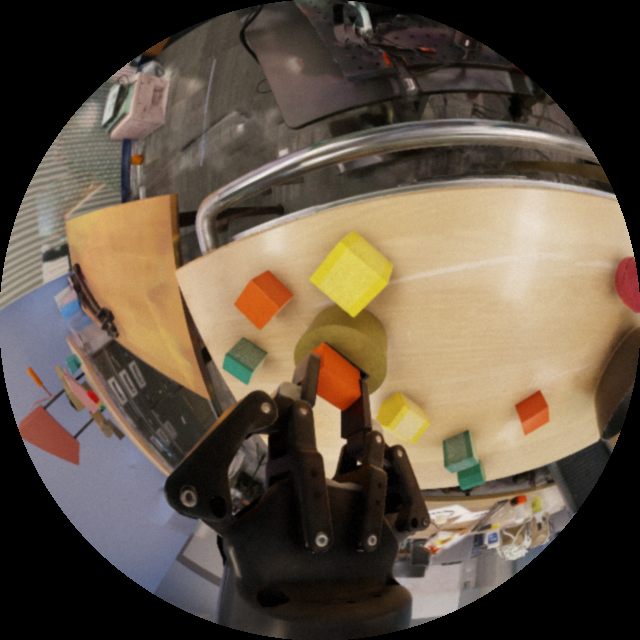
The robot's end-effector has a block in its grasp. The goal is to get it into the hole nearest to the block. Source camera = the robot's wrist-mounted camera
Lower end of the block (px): (333, 363)
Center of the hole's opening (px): (338, 367)
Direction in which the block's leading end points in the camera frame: [0.06, -0.50, 0.86]
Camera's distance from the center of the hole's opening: 16.6 cm
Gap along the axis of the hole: 4.7 mm
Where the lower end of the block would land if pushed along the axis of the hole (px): (334, 359)
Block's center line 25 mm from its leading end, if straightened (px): (323, 387)
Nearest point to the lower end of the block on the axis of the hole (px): (337, 371)
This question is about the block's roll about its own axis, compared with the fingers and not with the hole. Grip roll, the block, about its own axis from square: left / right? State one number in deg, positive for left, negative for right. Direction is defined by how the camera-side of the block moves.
-9
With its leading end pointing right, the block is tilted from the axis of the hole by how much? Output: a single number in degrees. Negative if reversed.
-13
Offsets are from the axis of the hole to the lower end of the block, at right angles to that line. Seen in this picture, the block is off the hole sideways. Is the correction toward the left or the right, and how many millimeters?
Toward the right, 4.7 mm
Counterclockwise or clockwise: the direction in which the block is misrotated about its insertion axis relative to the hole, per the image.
clockwise
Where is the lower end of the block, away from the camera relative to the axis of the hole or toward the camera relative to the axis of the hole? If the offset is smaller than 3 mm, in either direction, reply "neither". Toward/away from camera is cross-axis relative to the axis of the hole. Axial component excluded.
Toward
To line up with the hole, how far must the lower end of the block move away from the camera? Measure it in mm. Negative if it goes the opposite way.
6.1
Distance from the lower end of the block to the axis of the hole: 7.7 mm
